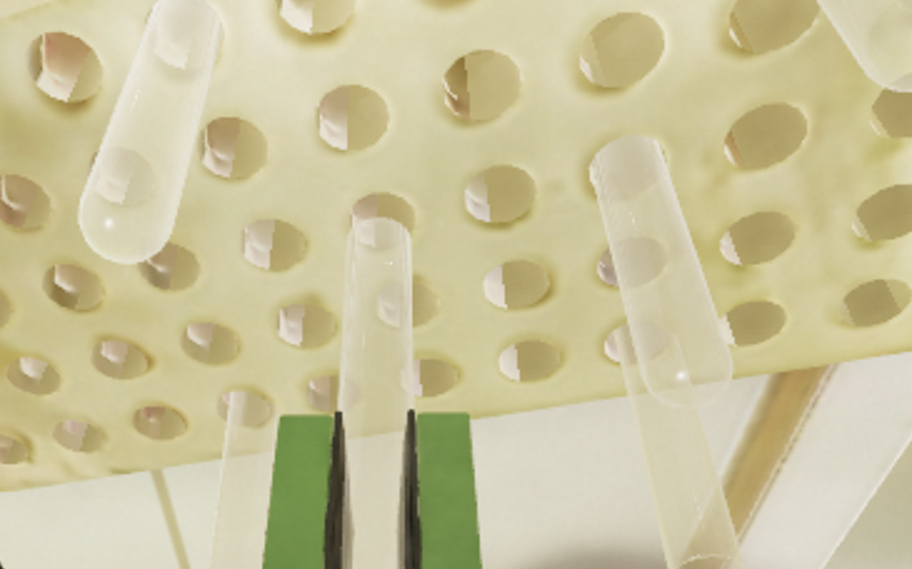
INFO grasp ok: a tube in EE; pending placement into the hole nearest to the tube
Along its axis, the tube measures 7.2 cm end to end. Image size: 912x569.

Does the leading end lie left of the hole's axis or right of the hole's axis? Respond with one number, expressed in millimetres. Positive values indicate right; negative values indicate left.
0
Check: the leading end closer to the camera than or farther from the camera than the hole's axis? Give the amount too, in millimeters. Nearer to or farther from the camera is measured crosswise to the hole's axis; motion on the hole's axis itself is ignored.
Farther, 2 mm
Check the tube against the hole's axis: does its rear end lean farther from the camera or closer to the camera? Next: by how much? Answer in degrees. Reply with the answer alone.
Farther, 0.3°
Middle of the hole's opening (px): (381, 220)
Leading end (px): (378, 240)
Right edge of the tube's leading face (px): (411, 241)
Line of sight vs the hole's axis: 38.1°
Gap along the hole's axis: 3 mm
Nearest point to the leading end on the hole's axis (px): (381, 232)
